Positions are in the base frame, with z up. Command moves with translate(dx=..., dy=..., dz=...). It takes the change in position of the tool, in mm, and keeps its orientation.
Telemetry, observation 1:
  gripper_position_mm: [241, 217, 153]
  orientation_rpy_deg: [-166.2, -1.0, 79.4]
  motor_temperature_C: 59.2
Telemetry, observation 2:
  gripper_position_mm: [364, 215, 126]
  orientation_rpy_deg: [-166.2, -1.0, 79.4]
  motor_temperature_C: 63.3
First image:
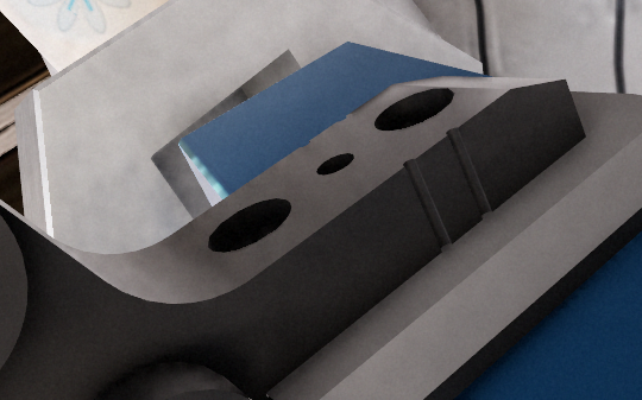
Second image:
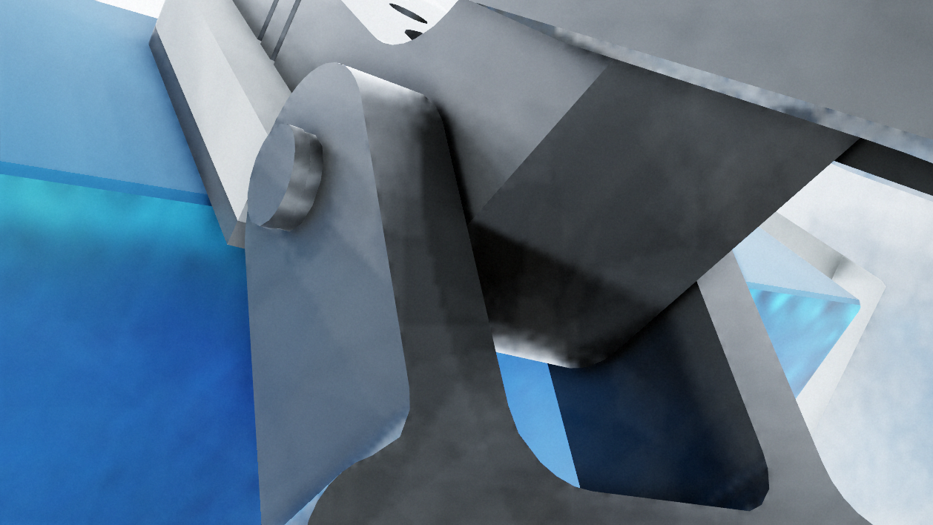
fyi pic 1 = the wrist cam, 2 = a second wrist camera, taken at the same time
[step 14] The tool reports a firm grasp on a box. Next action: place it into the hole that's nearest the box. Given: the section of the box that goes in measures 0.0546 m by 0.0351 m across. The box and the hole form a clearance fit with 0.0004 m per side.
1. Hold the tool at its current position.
translate(dx=0, dy=0, dz=0)
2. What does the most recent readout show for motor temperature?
63.3 C
